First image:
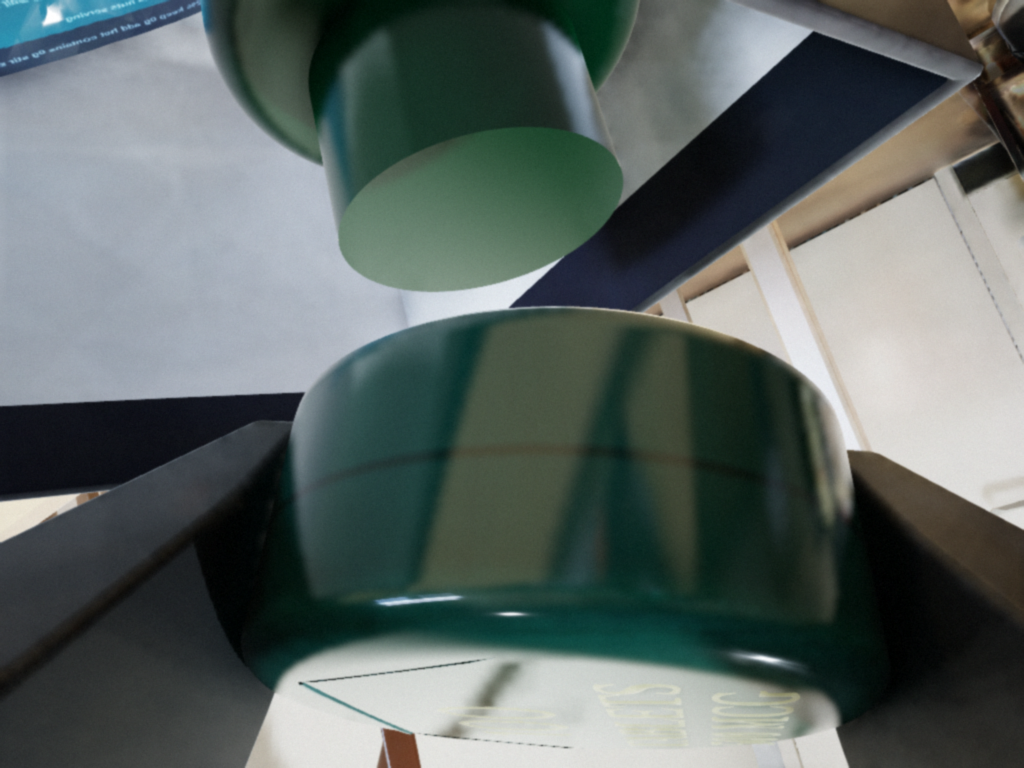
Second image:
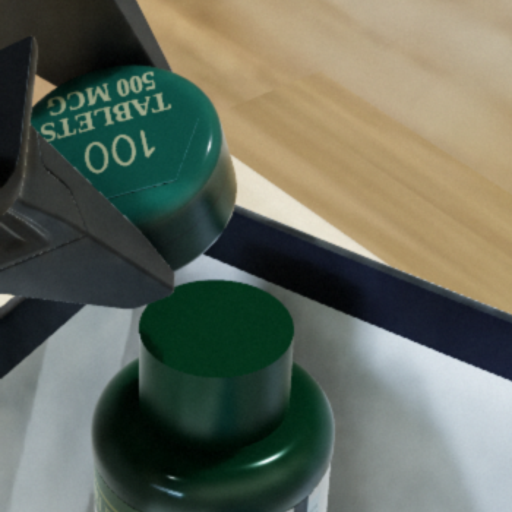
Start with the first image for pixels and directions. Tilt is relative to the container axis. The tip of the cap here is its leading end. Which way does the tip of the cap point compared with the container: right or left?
Right

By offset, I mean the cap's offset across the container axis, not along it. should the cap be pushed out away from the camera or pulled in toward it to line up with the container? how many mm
pushed out away from the camera, 16.0 mm

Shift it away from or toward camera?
Away

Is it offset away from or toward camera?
Toward

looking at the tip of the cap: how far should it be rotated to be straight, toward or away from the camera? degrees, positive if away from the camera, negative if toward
-15°
